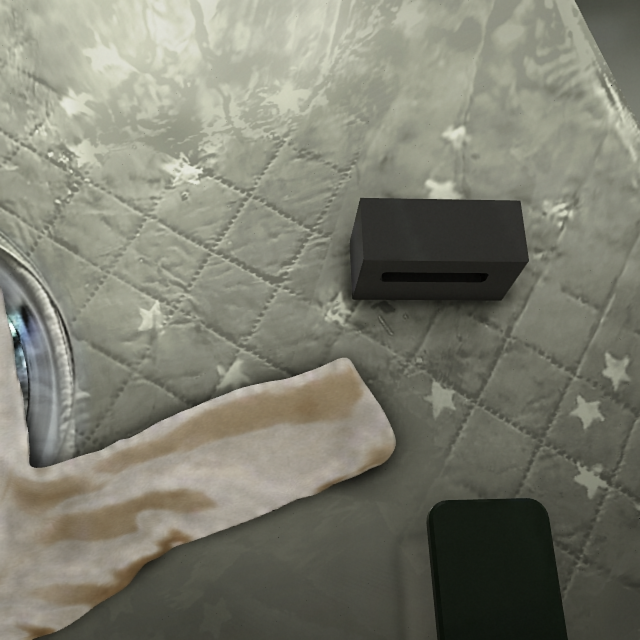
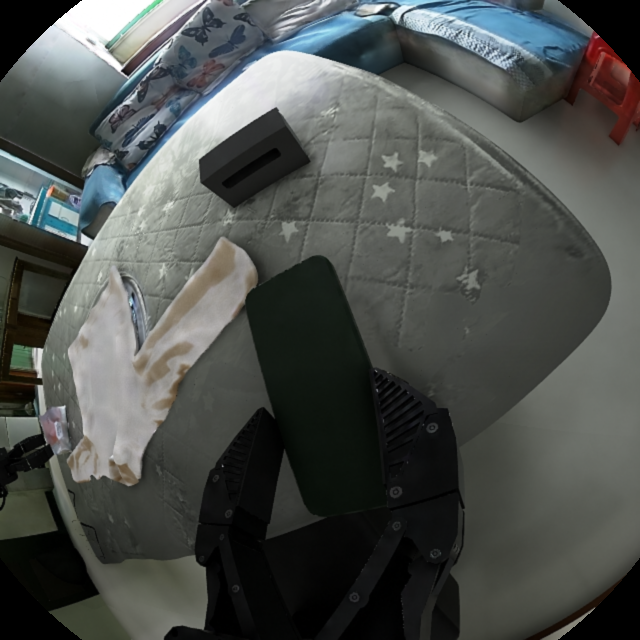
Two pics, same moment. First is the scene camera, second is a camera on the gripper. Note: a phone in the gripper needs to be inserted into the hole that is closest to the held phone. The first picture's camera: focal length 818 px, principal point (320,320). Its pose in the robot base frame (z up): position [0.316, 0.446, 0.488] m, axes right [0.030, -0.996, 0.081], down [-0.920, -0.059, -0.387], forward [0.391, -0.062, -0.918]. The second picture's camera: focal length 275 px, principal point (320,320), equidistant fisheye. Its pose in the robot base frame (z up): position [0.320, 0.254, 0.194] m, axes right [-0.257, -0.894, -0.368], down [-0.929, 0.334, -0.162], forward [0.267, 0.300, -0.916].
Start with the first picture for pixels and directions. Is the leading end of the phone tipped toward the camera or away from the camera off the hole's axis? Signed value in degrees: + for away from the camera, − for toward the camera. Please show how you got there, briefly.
If it were straight, the phone would be seen about 80° from end-on
It's seen about 79° from end-on
Its back end leans 80 - 79 = 1° toward the camera, so its leading end points away from the camera
So: 1
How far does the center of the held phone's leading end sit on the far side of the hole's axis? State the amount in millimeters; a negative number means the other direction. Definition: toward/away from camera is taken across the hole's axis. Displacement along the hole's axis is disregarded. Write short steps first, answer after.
The first picture: leading end at (485,500), hole at (434,277)
The second picture: leading end at (283,274), hole at (250,168)
Let g be the gap along the axis, d the offset away from the first picture's camera, and s the offset to the right in the first picture
s ≈ 17.1 mm
In the first picture it looks 125.5 mm out along the axis: 0.9 g + 0.43 d - 0.01 s = 125.5
In the second picture it looks 1.4 mm across the axis (right is positive): 0.61 d + 0.79 s = 1.4
Solving: g = 149.1 mm, d = -19.9 mm
So: -19.9
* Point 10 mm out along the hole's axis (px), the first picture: (435,291)
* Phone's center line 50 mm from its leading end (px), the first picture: (497,595)
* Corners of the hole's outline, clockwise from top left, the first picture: (382,272), (489,273), (484,282), (379,281)
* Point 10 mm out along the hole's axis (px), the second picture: (252,174)
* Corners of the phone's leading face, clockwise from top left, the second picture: (246,290), (316,252), (322,257), (254,294)
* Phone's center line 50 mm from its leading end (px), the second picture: (304,343)
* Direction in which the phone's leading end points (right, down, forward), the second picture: [-0.31, -0.90, 0.31]
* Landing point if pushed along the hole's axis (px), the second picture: (247,149)
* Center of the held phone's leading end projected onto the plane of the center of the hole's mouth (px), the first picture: (459,261)
